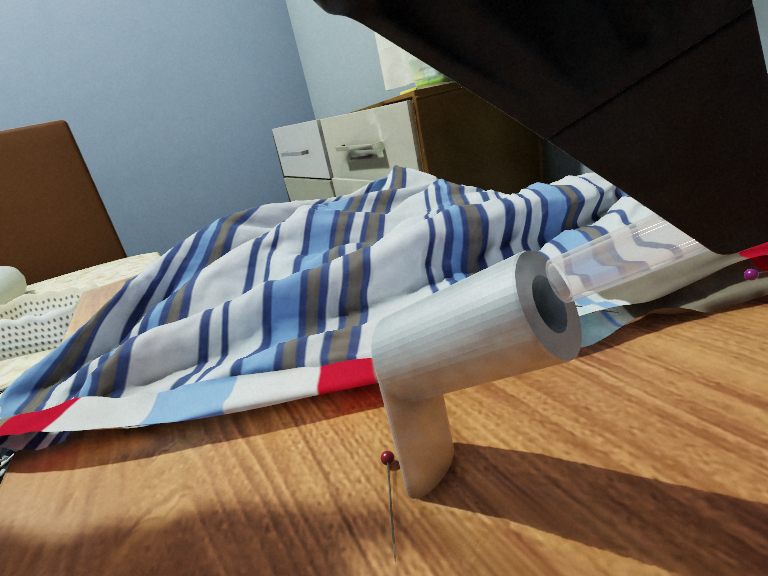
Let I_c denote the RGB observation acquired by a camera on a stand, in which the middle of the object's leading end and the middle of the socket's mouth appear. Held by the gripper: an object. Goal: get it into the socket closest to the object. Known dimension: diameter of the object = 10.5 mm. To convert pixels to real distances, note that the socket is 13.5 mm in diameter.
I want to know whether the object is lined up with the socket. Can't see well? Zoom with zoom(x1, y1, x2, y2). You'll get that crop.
zoom(520, 200, 730, 410)
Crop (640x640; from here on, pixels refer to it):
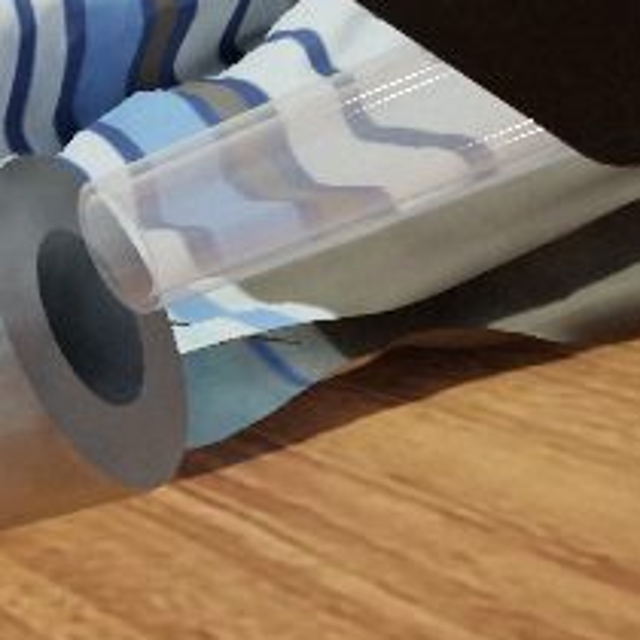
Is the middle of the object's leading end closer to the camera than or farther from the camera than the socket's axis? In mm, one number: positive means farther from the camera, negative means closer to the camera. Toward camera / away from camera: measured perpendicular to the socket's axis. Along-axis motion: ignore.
+3.8
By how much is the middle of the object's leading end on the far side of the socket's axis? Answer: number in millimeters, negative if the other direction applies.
+3.8
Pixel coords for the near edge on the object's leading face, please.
(90, 256)
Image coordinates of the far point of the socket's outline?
(128, 300)
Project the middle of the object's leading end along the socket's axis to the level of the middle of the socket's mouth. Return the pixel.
(91, 257)
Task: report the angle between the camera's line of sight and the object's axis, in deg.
67.3
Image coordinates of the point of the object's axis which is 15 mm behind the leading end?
(326, 163)
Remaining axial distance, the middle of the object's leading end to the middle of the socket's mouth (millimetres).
2.3 mm
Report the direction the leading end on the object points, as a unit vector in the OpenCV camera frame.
[-0.65, 0.36, 0.67]
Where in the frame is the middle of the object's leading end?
(119, 246)
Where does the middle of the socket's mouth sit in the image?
(92, 315)
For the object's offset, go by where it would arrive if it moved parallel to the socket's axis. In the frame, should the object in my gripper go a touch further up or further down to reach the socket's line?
down
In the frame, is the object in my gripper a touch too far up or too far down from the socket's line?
up
